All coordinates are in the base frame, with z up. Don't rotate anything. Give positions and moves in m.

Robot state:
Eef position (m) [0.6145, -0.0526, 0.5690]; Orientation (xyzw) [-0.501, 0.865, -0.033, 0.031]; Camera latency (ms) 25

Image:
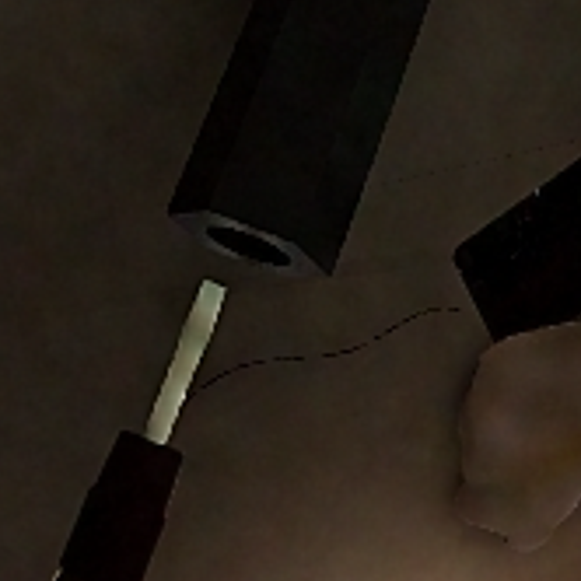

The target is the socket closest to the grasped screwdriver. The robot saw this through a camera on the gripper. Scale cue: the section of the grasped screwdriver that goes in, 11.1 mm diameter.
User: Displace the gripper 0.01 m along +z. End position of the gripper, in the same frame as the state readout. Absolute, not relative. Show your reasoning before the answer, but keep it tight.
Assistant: Now at [0.6145, -0.0526, 0.5690]
Move by [0.0000, 0.0000, 0.0100]
x: 0.6145 + 0.0000 = 0.6145
y: -0.0526 + 0.0000 = -0.0526
z: 0.5690 + 0.0100 = 0.5790
So: [0.6145, -0.0526, 0.5790]
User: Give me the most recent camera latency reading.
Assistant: 25 ms
